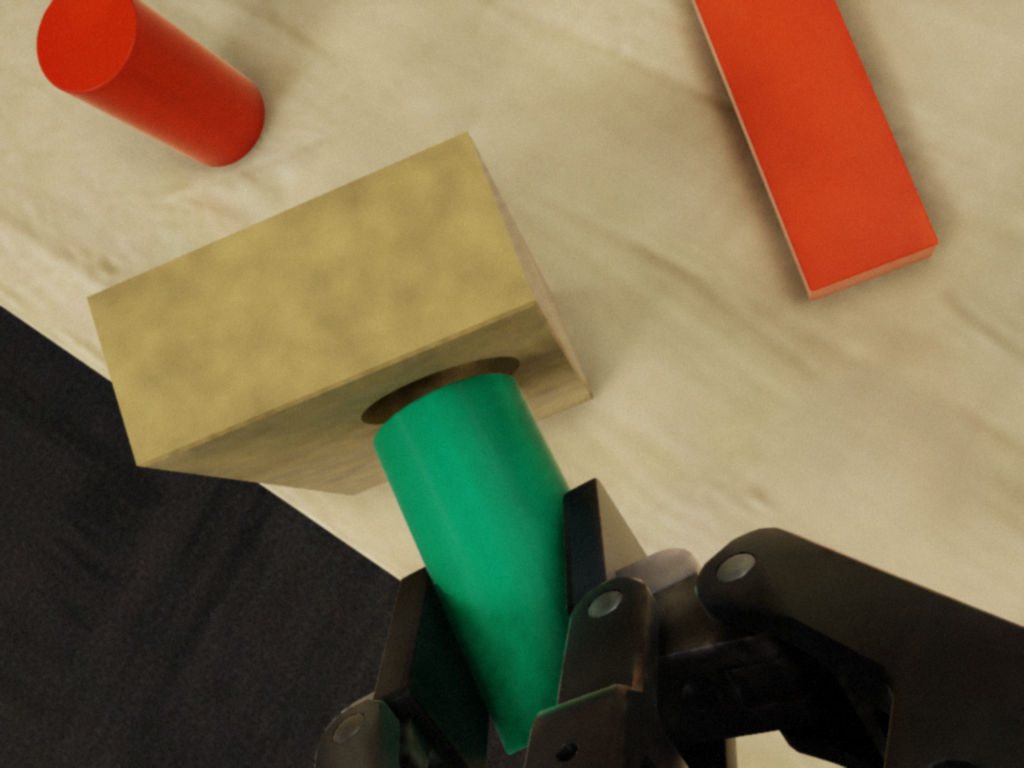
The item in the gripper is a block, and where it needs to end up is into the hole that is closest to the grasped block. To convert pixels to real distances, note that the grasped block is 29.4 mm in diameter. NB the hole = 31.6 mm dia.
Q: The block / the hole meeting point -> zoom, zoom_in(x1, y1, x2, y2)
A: zoom_in(170, 218, 720, 768)
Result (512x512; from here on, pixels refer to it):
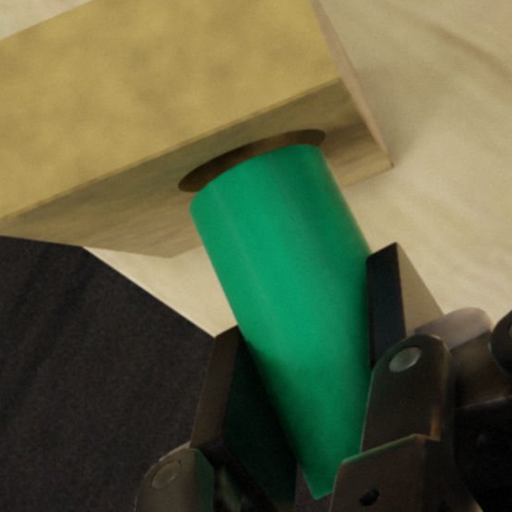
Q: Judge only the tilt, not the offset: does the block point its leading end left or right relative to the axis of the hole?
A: Left
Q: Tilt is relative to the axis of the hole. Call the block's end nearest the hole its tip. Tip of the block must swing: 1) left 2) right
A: 2
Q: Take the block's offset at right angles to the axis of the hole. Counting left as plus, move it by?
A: -0.7 mm
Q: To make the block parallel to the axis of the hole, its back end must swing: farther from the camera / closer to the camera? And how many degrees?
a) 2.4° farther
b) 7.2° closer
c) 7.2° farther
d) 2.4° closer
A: c
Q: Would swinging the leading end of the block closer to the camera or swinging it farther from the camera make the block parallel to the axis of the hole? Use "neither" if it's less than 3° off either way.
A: Closer
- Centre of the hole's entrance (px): [252, 161]
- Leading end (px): [256, 182]
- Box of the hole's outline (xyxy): [178, 129, 325, 192]
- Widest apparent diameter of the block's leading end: 146 px
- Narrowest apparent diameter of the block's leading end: 46 px
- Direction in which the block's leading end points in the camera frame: [-0.42, -0.85, 0.32]
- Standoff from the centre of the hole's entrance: 4.1 mm
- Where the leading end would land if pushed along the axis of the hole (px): [249, 163]
